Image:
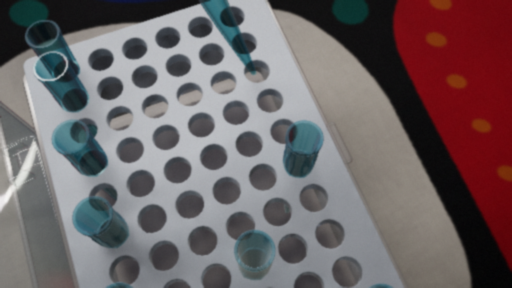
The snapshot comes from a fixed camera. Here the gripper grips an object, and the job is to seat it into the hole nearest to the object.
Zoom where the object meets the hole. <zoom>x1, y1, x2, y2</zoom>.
<zoom>210, 0, 320, 110</zoom>
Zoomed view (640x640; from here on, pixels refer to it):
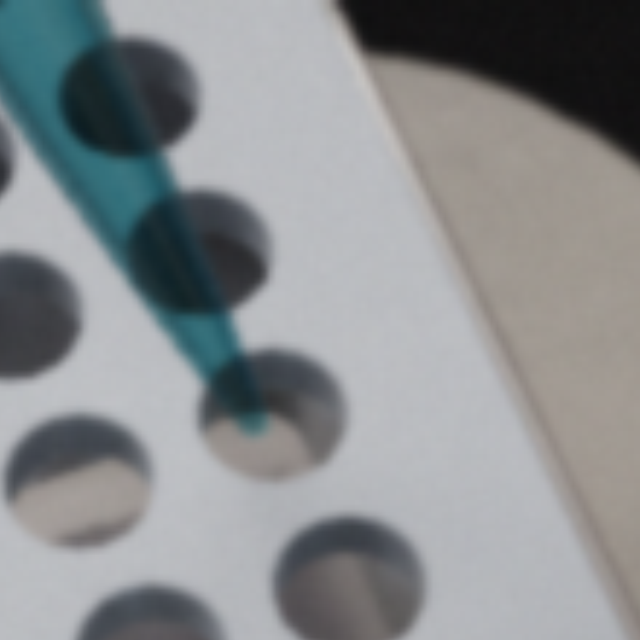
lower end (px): (255, 425)
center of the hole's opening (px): (273, 414)
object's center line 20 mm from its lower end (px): (124, 189)
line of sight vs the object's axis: 37°
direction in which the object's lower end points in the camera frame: [0.29, 0.41, 0.86]
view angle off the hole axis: 30°
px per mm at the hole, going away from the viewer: 17.0
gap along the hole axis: 1.3 mm
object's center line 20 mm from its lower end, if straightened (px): (252, 198)
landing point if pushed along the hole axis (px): (256, 438)
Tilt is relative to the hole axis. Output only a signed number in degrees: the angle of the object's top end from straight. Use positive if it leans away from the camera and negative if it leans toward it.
4
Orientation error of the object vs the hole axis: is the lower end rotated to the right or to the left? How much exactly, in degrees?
17° right
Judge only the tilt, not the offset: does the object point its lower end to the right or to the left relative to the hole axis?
right
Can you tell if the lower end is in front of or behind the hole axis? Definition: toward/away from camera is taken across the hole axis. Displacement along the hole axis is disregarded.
in front
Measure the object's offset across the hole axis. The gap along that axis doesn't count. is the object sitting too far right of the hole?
no
